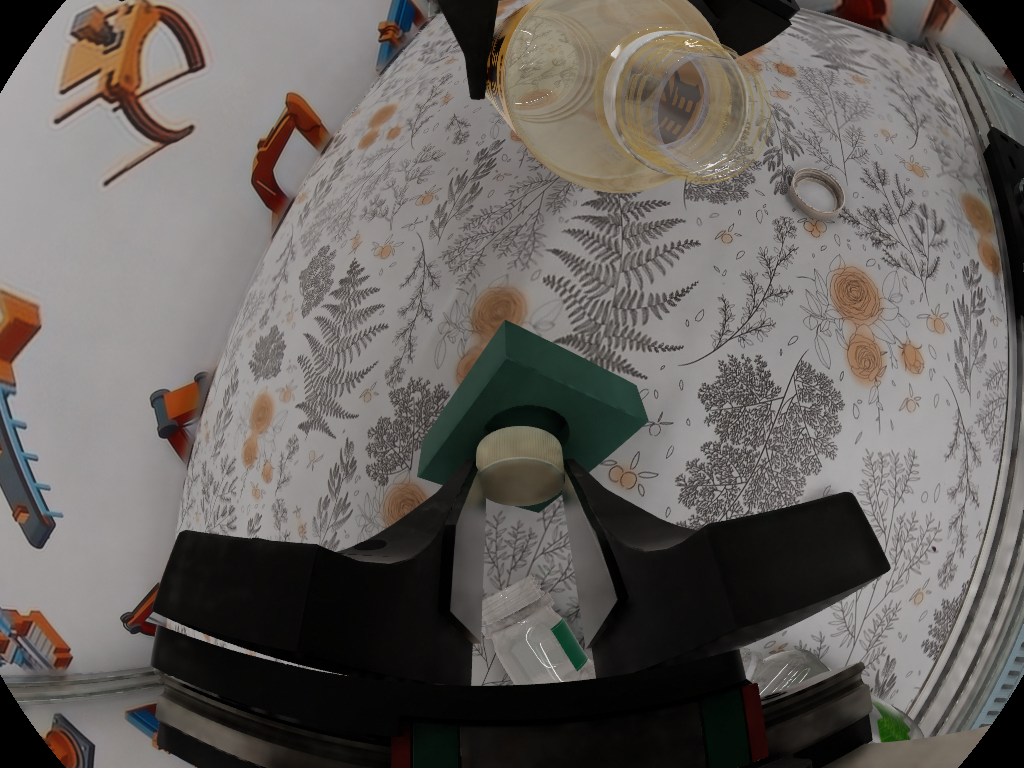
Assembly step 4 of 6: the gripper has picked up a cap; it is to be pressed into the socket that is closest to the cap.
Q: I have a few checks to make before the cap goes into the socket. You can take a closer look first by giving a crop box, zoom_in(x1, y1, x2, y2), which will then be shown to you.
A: zoom_in(420, 360, 590, 530)
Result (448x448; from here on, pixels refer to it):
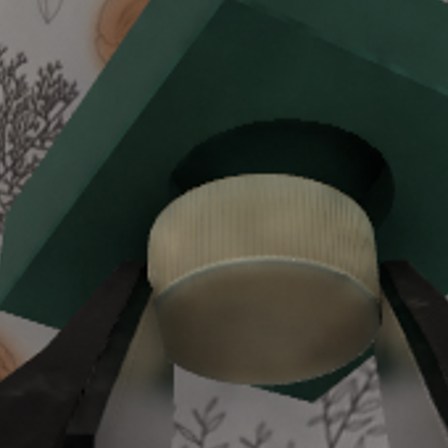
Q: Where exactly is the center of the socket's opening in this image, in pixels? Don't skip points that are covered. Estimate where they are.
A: (280, 200)
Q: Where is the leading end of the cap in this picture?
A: (261, 247)
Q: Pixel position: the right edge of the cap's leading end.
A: (373, 241)
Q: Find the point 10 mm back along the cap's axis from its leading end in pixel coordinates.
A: (263, 307)
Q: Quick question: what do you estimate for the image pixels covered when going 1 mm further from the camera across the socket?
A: 4.8
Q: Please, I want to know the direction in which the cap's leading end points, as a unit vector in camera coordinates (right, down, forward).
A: [-0.01, -0.68, 0.73]
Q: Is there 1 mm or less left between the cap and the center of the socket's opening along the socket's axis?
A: No
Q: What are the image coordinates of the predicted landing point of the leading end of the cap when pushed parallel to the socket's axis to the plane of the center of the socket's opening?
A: (260, 220)
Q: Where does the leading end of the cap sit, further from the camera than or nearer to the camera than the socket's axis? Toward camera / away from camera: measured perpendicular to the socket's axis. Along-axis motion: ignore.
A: Further
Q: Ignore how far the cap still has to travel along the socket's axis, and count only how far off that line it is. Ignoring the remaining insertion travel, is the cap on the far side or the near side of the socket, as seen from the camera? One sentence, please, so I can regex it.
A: It is on the far side.
